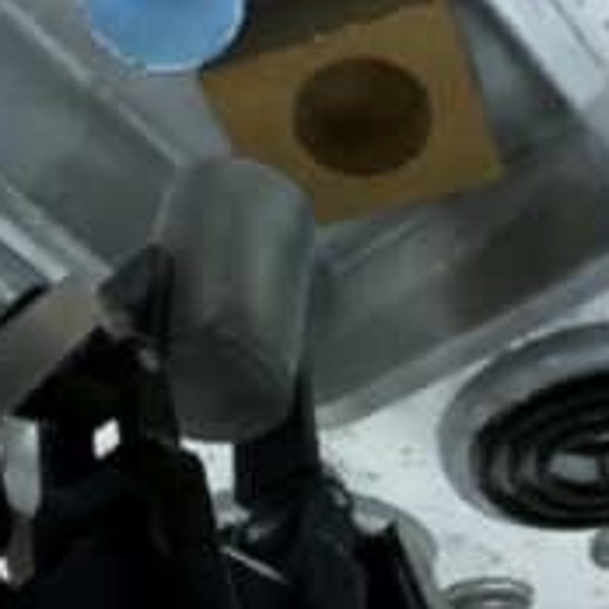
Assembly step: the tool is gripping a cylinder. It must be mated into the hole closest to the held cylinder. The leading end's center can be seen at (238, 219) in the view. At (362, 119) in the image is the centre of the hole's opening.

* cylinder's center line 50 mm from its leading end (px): (207, 354)
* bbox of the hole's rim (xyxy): [292, 57, 432, 176]
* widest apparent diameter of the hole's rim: 141 px
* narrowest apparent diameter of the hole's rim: 120 px
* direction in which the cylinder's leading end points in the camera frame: [0.08, -0.58, 0.81]
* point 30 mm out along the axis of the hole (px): (359, 173)
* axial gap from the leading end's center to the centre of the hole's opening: 53 mm
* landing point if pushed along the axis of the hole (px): (261, 119)
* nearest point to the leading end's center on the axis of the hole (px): (357, 221)
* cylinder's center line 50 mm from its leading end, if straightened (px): (208, 353)

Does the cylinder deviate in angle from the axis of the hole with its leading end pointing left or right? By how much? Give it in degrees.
0°

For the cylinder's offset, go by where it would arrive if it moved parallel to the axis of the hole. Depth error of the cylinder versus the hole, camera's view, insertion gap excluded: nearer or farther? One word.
farther

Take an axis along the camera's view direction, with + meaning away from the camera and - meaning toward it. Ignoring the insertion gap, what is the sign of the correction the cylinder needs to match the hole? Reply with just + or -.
-

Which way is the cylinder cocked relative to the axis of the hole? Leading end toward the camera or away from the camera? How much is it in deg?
toward, 1°
